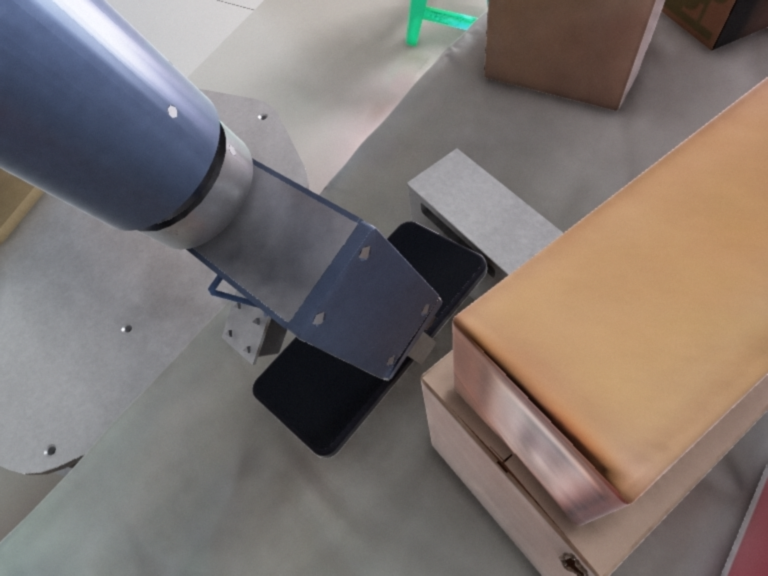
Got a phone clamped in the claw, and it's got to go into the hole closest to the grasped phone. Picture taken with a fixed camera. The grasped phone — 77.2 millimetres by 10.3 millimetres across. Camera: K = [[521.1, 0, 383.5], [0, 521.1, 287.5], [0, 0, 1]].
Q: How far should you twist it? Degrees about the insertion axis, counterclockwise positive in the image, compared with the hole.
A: -9

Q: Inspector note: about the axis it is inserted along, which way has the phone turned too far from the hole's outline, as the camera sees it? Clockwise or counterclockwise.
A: counterclockwise

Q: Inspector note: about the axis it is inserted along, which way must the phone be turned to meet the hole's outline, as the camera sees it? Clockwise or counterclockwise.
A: clockwise

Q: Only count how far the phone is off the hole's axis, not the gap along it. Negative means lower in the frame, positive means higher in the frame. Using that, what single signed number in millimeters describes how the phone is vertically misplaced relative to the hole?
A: +2.7 mm

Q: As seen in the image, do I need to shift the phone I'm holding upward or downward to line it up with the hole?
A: downward

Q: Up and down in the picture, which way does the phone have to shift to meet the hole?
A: Down

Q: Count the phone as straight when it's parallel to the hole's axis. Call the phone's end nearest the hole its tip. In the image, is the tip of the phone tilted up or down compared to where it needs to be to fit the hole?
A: up

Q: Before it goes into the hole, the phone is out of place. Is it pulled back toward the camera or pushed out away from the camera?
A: Pulled back

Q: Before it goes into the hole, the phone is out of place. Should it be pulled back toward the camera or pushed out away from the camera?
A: Pushed out

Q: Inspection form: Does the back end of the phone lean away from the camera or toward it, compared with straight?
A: The back end leans 4° toward the camera.

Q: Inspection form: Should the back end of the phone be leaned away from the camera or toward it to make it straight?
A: The back end should be leaned 4° away from the camera.

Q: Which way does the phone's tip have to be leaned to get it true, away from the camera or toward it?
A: Toward
